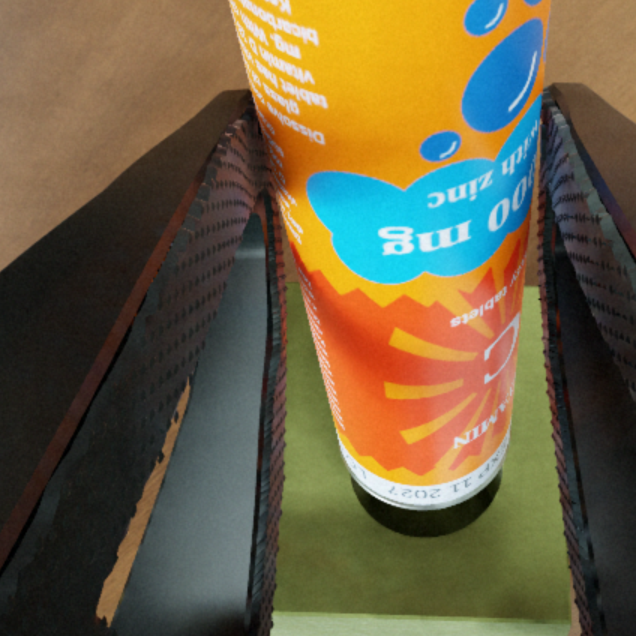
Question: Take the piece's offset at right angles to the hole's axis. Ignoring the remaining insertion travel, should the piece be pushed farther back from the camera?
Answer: Yes.

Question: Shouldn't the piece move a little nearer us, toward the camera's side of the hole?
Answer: No

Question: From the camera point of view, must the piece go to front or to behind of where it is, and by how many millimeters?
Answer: To behind, 5.6 mm
